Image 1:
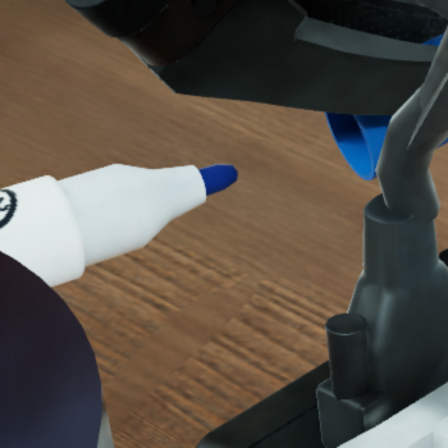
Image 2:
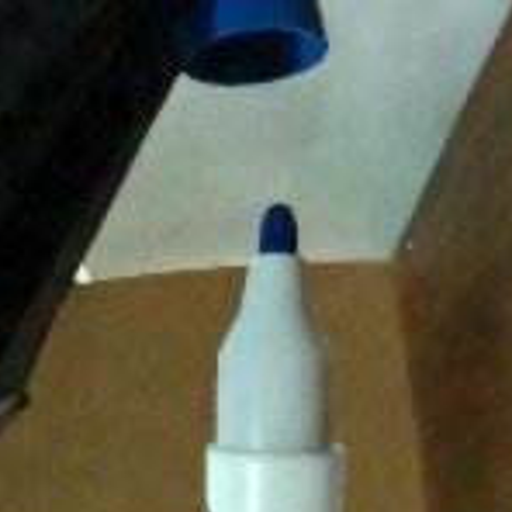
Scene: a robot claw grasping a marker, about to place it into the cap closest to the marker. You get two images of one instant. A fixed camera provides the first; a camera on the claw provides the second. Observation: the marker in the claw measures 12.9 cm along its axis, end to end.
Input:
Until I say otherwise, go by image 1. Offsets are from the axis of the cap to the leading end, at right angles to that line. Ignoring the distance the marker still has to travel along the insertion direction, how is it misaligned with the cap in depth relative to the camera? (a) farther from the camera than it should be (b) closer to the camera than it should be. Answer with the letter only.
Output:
a

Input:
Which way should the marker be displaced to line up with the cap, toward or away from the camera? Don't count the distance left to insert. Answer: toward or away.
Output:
toward

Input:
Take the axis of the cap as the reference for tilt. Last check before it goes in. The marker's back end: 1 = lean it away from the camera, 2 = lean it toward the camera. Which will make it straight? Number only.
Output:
1

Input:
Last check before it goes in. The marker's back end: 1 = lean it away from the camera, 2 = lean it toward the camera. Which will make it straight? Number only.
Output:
1

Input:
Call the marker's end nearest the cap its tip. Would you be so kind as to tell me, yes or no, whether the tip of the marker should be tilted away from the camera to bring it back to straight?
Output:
No

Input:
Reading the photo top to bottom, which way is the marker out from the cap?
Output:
Toward the top

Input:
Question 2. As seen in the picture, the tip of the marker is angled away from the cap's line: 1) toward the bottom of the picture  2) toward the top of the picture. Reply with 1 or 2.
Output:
1

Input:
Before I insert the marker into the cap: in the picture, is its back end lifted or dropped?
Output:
Lifted

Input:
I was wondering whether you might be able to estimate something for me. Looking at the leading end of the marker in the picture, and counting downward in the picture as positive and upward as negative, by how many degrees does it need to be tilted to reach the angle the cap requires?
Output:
-7.5°
